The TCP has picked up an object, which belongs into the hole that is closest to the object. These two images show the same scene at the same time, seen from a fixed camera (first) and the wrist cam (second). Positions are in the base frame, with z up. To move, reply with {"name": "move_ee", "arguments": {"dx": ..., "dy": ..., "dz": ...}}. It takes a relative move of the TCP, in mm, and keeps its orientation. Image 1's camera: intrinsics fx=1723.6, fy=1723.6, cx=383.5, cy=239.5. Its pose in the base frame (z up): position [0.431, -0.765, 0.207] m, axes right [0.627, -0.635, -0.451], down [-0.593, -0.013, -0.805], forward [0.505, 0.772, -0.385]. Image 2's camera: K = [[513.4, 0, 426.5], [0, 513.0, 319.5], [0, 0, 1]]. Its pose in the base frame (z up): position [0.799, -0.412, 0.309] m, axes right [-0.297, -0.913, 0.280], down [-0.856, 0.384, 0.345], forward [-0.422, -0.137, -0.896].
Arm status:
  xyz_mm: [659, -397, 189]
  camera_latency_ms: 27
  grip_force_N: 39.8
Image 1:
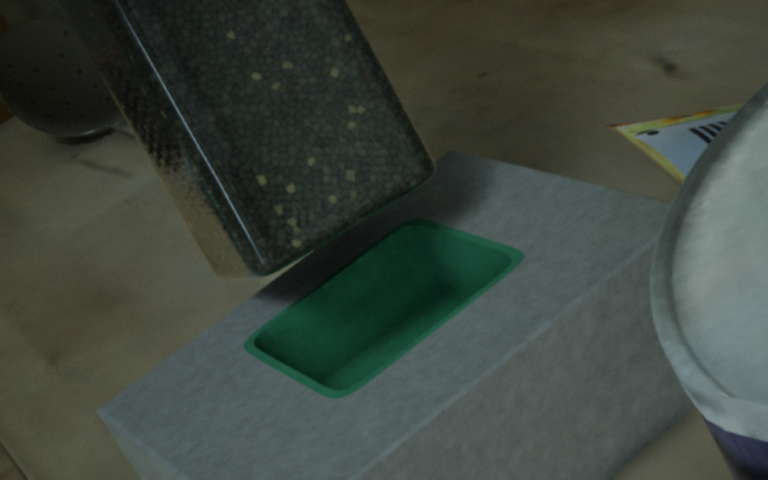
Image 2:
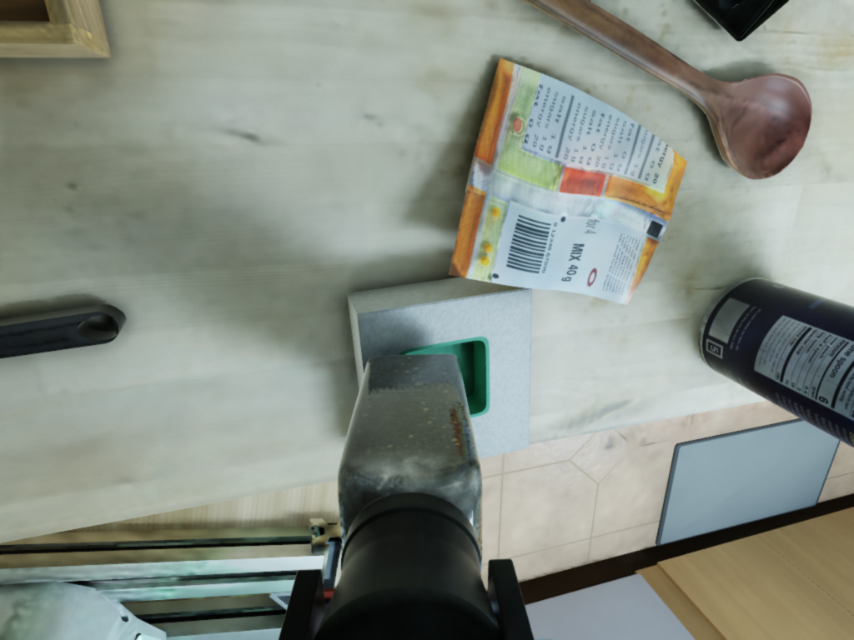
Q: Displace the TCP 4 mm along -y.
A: {"name": "move_ee", "arguments": {"dx": 0, "dy": -4, "dz": 0}}
